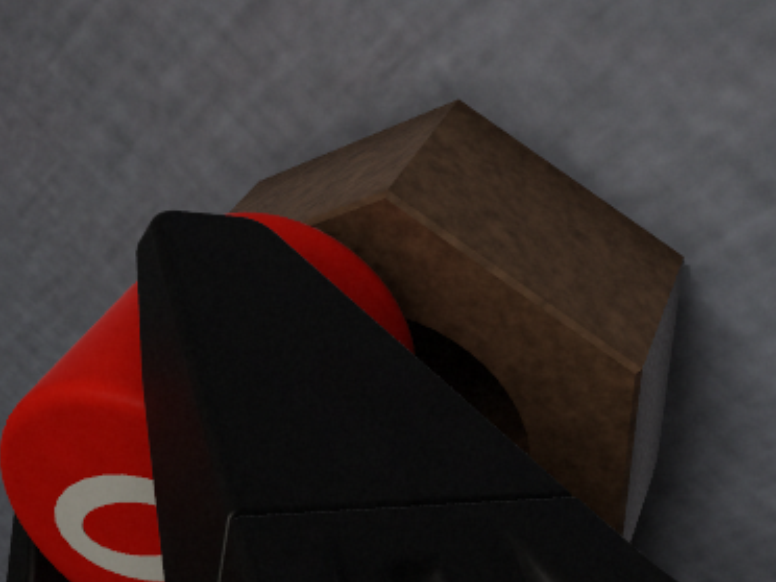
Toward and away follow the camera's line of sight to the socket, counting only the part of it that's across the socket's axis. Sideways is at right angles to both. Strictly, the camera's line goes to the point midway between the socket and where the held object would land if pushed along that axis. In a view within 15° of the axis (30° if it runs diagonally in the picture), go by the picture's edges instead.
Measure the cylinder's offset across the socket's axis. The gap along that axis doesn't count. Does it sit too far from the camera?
No.
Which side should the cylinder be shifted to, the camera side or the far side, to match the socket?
The far side, 5.8 mm.
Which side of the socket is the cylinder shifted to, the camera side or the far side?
The camera side, 5.8 mm.
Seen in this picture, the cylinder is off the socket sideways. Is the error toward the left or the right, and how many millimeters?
Toward the left, 14.7 mm
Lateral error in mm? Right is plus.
-14.7 mm
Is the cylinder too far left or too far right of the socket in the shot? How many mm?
Left, 14.7 mm
